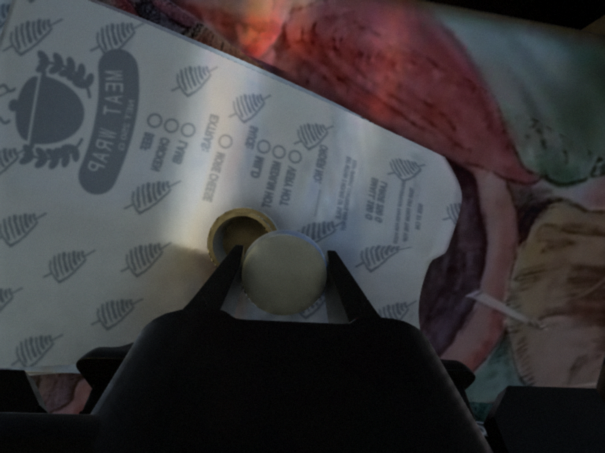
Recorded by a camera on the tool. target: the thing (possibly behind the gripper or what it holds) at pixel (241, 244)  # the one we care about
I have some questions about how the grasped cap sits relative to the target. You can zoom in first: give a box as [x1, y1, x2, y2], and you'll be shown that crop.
[110, 100, 360, 350]
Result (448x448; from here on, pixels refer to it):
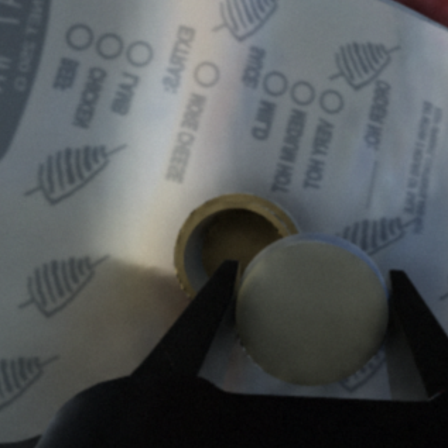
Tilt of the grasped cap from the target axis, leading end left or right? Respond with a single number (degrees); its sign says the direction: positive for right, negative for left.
-1
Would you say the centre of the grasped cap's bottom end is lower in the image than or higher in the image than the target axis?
lower
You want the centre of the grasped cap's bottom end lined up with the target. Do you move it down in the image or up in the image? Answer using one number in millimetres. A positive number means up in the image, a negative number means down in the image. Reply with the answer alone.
+10.5
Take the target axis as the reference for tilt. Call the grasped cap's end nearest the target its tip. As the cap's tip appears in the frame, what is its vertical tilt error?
Tip tilted up
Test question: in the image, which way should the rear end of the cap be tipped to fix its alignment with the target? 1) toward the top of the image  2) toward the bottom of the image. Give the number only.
1
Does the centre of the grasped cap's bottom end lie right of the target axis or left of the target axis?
right
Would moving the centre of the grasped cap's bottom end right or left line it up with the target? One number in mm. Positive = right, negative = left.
-22.1
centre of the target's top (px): x=235, y=259
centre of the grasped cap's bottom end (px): x=312, y=304
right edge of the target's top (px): x=295, y=259
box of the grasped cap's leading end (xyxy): [236, 232, 386, 373]
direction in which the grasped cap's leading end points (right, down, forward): [-0.06, -0.23, 0.97]
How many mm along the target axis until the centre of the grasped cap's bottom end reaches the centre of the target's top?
Hard to tell when looking along the axis: roughly 6 to 24 mm. A look from the side would help.
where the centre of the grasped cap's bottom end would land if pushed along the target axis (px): x=313, y=295
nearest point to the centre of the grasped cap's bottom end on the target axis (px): x=226, y=265
